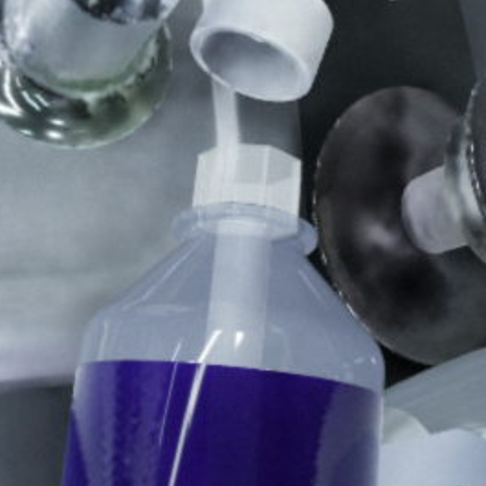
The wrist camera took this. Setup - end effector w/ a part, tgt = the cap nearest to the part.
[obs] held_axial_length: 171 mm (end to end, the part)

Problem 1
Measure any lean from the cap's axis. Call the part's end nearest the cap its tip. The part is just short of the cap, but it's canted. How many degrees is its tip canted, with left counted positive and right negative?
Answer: +15°
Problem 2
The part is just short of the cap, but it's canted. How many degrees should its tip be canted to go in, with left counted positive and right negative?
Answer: -15°
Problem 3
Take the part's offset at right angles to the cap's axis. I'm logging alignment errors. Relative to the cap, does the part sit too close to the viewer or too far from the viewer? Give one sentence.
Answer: It sits too close to the viewer.
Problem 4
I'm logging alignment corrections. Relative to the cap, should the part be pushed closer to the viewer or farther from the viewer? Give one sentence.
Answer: It should be pushed farther from the viewer.
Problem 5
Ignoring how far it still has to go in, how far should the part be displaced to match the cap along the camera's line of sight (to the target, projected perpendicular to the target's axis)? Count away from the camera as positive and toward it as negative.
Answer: +2.8 mm
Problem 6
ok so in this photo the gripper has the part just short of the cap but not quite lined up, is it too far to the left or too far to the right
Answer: too far to the right
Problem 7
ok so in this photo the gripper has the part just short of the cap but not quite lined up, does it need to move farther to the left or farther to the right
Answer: farther to the left
